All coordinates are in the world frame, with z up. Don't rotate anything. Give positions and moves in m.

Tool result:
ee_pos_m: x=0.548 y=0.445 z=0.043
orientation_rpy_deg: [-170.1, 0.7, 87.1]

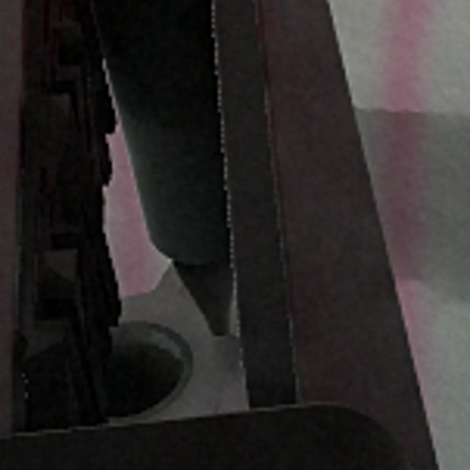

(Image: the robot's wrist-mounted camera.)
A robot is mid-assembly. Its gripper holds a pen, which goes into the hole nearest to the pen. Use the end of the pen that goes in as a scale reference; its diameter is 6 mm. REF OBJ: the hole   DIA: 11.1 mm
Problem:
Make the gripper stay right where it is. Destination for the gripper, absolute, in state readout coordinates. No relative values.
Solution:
x=0.548 y=0.445 z=0.043
